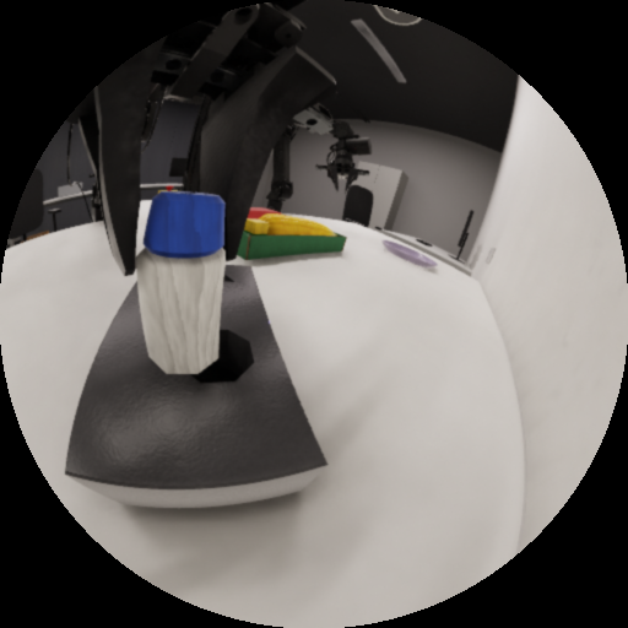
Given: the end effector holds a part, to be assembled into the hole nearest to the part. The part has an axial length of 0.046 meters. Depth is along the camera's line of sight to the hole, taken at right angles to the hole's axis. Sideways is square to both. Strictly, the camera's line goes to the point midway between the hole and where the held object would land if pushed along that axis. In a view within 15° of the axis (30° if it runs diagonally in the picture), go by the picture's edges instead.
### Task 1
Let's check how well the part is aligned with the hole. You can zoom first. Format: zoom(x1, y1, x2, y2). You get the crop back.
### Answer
zoom(0, 120, 350, 470)
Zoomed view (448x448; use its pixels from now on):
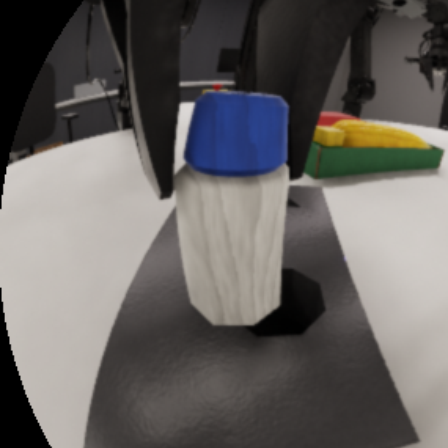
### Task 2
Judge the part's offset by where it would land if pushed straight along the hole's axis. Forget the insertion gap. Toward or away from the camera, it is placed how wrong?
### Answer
Too much toward the camera
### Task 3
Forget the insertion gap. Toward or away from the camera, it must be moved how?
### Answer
Away from the camera
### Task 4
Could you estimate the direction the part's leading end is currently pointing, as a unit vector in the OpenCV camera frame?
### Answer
[-0.28, 0.84, 0.46]
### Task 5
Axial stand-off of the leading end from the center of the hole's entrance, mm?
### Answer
8.6 mm
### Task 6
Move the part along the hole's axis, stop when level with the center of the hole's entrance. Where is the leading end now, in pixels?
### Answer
[240, 319]
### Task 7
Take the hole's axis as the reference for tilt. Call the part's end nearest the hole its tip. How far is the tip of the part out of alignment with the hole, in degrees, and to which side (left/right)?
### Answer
3 degrees, left
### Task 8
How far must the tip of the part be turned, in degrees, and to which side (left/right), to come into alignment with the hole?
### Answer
3 degrees, right
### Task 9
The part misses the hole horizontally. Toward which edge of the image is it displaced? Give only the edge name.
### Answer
left
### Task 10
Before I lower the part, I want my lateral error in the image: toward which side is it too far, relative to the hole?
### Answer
The left.
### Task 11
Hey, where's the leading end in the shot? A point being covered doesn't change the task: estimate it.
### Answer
[236, 296]
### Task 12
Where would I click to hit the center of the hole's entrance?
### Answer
[276, 298]
